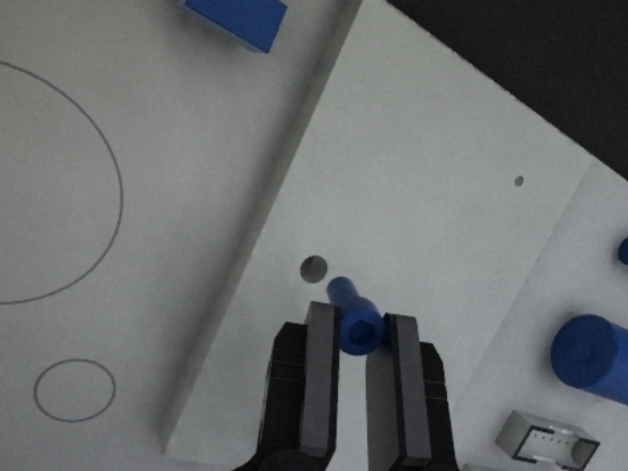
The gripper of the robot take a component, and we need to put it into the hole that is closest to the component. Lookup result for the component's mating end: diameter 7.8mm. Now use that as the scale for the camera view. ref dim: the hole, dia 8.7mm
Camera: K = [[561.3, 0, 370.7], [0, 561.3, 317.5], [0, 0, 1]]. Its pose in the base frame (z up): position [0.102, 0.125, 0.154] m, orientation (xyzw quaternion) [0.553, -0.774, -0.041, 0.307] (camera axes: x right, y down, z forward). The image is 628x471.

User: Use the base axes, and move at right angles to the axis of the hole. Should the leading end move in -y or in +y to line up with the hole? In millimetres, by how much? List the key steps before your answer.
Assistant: Move right ≈ 0.7 mm, along [-0.22, -0.97, 0.00]
Move down in the image ≈ 2.6 mm, along [-0.97, 0.22, 0.00]
y: 0.7 × -0.97 + 2.6 × 0.22 = -0.1 mm
Answer: 0.1 mm -y
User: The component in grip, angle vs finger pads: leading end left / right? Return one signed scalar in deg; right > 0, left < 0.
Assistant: -5
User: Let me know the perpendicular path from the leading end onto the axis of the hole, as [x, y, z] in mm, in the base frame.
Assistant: [-2.7, -0.1, 0.0]
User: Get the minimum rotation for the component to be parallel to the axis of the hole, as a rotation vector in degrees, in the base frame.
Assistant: [12, -3, 0]
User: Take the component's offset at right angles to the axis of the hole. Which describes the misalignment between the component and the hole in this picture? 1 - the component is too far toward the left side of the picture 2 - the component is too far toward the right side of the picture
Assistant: 1
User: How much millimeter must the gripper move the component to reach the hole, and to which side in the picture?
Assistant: 0.7 mm to the right
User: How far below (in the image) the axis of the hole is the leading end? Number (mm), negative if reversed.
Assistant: -2.6
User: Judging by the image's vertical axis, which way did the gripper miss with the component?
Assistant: Up
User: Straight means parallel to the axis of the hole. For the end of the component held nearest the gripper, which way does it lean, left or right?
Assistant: left
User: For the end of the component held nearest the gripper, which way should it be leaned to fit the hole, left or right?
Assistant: right
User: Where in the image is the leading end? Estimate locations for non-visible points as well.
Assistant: (340, 289)
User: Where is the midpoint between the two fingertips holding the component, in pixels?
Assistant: (354, 355)
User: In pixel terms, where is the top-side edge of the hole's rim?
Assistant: (313, 256)
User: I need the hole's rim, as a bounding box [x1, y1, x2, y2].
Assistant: [300, 256, 327, 283]
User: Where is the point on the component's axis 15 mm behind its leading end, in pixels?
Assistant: (350, 312)
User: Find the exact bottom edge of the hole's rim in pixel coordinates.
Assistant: (314, 283)
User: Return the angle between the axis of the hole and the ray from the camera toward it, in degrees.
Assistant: 29
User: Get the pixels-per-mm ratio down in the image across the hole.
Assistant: 3.0
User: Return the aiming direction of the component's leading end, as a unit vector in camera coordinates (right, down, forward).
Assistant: [-0.23, -0.43, 0.87]
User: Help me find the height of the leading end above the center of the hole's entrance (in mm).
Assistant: 22.7
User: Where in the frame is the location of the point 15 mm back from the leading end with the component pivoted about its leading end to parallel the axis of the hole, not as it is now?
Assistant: (362, 310)
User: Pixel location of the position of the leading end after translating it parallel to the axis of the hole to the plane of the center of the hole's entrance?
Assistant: (311, 262)
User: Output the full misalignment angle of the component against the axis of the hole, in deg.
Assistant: 12
